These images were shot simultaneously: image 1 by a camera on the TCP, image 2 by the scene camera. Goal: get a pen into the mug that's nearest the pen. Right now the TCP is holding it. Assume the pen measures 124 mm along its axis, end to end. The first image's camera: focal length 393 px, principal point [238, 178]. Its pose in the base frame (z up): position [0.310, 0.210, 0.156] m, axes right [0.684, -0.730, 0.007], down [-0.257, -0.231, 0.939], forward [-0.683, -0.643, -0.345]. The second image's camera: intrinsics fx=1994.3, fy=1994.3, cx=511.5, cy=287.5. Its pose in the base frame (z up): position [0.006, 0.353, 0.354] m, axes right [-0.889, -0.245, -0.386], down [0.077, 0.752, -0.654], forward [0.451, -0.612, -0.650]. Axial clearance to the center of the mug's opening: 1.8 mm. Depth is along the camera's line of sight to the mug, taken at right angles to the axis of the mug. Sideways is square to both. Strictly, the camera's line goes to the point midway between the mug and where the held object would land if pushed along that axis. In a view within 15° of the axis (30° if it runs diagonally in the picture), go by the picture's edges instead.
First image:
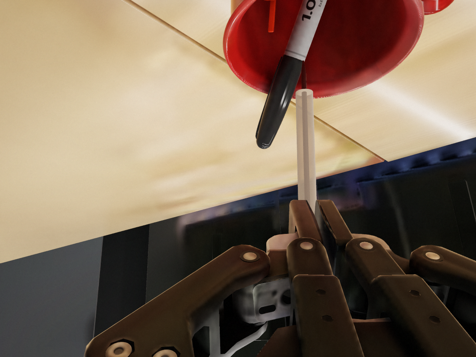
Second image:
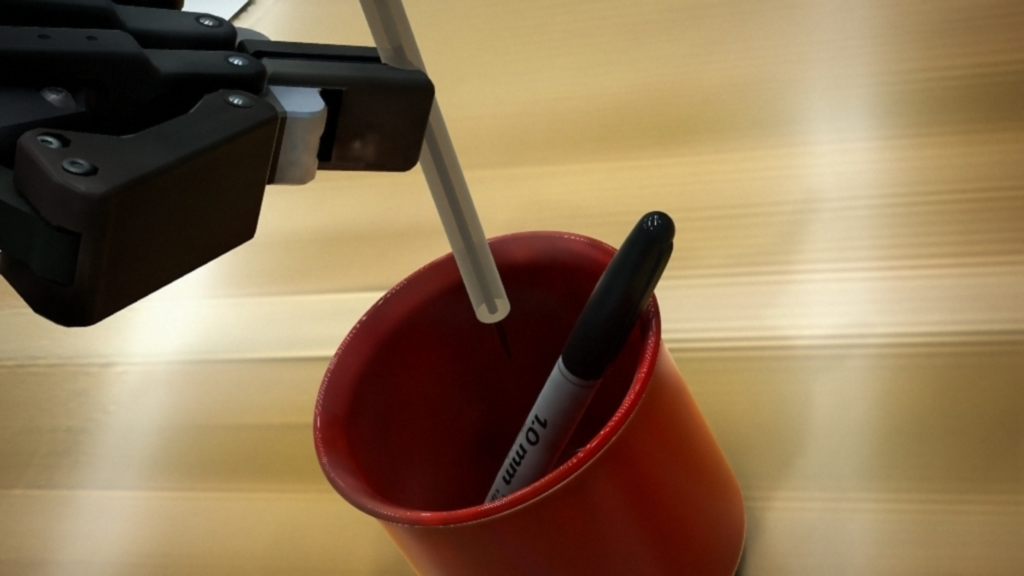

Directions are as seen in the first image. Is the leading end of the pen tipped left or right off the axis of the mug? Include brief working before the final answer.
Leading end at [303, 60]
50 mm back along its center line: [306, 163]
If it were straight, that would be at [310, 158]
The difference has a component of 5.6 px left
At about 2.32 px/mm, that's 5.6 / 2.32 = 2.4 mm
Its rear end leans asin(2.4 / 50) = 3° that way, so its leading end points right
Answer: Right

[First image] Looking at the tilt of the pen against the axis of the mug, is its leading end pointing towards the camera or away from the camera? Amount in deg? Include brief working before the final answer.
Leading end at [303, 60]
50 mm back along its center line: [306, 163]
If it were straight, that would be at [310, 158]
The difference has a component of 6.1 px away from the camera
At about 0.87 px/mm, that's 6.1 / 0.87 = 7.0 mm
Its rear end leans asin(7.0 / 50) = 8° that way, so its leading end points towards the camera
Answer: 8° towards

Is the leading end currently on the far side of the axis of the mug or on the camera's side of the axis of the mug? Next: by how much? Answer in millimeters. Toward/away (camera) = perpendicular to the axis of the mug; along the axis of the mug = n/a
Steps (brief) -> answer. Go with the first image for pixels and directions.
The first image: leading end at [303, 60], mug at [319, 48]
The second image: leading end at [511, 360], mug at [480, 366]
Let g be the gap along the axis, d the offset away from the first image's camera, and s the offset to the right in the first image
s ≈ -7.7 mm
In the first image it looks 4.3 mm out along the axis: 0.79 g + 0.61 d + 0.02 s = 4.3
In the second image it looks 6.9 mm across the axis (right is positive): 0.96 d - 0.29 s = 6.9
Solving: g = 1.9 mm, d = 4.9 mm
Answer: 4.9 mm to the far side

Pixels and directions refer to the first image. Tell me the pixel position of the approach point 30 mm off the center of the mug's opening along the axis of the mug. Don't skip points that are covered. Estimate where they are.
[324, 105]

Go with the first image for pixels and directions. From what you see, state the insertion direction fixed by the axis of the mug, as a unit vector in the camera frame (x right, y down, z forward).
[-0.01, -0.94, 0.35]

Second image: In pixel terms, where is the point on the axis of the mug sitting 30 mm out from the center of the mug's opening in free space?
[427, 283]

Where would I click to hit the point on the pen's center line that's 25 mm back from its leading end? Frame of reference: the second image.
[483, 282]

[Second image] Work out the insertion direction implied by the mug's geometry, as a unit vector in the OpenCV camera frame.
[0.39, 0.65, 0.65]

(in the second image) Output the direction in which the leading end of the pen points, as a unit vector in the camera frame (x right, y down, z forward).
[0.25, 0.72, 0.64]

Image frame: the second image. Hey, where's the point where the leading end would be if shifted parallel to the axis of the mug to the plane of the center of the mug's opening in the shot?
[514, 364]

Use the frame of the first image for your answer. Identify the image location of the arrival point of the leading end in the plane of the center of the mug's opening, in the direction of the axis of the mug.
[303, 57]

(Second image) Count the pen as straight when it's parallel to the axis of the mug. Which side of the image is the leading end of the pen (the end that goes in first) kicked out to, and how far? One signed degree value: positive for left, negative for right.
9°
